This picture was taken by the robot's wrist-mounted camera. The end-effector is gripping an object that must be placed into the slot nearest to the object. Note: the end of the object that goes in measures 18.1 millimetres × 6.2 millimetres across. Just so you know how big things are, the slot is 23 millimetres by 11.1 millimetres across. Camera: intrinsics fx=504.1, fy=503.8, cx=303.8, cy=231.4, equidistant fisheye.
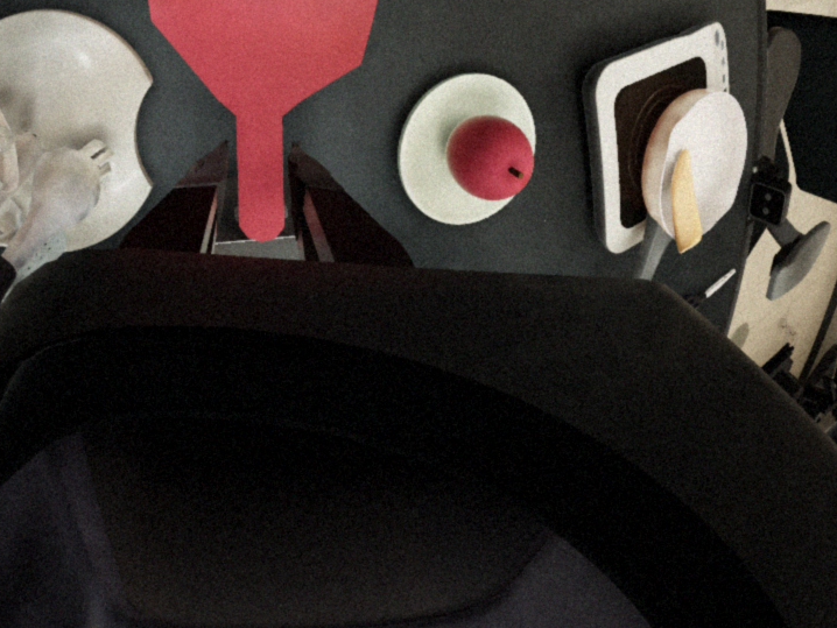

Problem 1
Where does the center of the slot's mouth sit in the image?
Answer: (261, 212)

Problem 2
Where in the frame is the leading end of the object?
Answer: (260, 235)

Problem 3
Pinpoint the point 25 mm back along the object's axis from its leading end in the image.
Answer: (262, 198)

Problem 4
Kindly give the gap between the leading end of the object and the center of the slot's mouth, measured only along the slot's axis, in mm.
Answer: 1.6

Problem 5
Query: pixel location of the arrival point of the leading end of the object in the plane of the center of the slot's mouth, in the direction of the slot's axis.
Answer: (260, 238)

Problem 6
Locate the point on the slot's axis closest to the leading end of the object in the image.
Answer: (261, 209)

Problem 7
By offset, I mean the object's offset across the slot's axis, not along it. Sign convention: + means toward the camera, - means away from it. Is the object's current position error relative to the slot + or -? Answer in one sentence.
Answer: The error is +.

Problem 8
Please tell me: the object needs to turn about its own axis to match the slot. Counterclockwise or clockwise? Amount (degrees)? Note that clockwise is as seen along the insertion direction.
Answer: 9° counterclockwise

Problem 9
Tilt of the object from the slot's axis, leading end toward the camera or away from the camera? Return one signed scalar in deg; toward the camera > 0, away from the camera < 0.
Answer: -4

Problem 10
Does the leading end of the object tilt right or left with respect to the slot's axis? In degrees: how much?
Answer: 1° left

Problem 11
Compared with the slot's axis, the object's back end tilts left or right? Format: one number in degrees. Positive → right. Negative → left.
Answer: 1

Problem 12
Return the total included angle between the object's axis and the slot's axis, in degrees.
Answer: 4
